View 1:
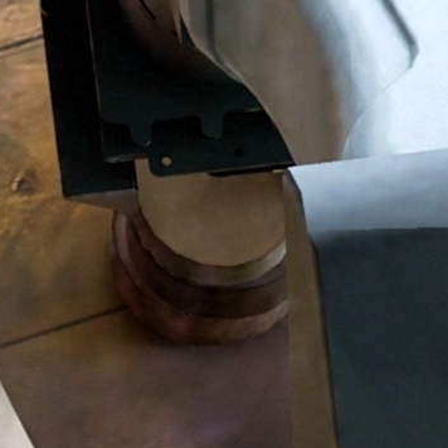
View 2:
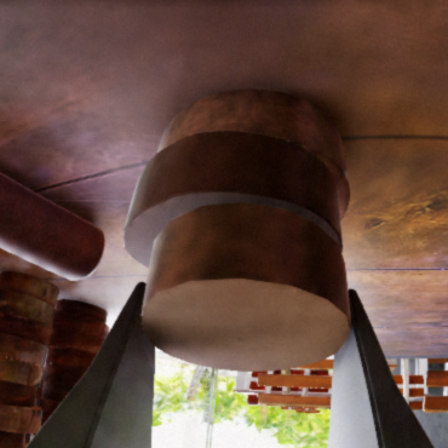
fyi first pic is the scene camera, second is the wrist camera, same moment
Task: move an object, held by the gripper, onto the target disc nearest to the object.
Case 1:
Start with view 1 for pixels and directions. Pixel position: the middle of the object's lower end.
x=215, y=202
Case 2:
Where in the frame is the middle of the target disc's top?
x=223, y=197
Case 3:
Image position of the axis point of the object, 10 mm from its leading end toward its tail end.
x=217, y=189
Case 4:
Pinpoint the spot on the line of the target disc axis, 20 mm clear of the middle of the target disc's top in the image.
x=227, y=162
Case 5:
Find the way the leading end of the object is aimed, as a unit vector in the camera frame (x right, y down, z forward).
[0.00, 0.37, 0.93]
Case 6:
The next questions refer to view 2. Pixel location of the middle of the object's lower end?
x=246, y=274
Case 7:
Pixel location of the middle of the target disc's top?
x=235, y=258
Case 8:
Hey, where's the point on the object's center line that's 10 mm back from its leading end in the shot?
x=244, y=307
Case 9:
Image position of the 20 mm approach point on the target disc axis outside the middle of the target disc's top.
x=229, y=325
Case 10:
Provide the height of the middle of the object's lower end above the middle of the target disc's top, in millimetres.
7.1
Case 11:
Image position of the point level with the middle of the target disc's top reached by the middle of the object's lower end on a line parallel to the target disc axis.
x=248, y=250
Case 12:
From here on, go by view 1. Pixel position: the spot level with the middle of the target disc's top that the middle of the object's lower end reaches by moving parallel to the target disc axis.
x=214, y=214
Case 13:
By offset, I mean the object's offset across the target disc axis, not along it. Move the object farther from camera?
Yes
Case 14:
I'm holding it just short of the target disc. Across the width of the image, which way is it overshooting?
To the left.
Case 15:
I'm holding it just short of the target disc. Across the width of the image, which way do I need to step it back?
To the right.
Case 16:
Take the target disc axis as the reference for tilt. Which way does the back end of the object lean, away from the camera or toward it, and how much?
Toward the camera, 10 degrees.
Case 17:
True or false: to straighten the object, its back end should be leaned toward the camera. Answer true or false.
false
